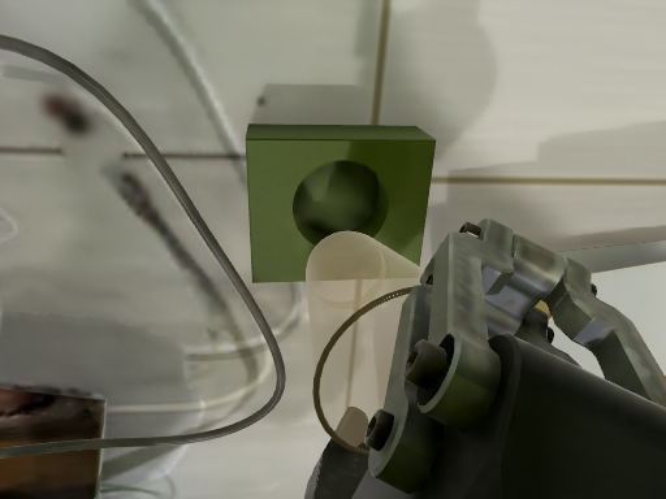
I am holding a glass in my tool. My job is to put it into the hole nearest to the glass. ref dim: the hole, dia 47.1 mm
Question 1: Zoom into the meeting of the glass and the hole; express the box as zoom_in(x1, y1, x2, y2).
zoom_in(260, 130, 570, 440)
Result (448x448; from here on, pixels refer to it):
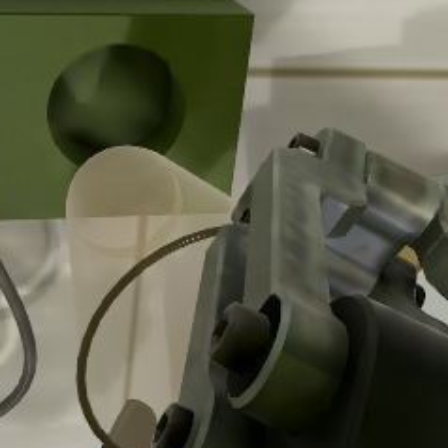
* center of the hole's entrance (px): (117, 112)
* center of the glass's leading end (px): (122, 198)
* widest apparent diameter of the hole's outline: 140 px
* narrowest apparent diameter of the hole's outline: 129 px
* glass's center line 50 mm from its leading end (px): (164, 266)
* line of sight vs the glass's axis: 27 degrees
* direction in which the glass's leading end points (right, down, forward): [-0.22, -0.35, 0.91]
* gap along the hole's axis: 5 mm
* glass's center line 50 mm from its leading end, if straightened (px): (148, 281)
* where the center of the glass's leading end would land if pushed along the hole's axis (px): (120, 191)
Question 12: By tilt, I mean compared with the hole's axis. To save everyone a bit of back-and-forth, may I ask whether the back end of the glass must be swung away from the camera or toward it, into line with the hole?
Away
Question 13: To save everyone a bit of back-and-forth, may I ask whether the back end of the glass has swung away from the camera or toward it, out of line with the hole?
Toward
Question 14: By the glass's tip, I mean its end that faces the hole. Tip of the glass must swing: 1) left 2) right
2
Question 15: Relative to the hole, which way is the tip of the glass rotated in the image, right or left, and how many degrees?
Left, 7 degrees
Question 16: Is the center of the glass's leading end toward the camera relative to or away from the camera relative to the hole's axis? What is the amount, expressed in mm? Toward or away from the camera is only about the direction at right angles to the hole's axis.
away, 29 mm
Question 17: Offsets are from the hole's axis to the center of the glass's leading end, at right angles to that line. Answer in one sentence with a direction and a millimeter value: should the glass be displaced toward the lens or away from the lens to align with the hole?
It should be displaced 29 mm toward the lens.
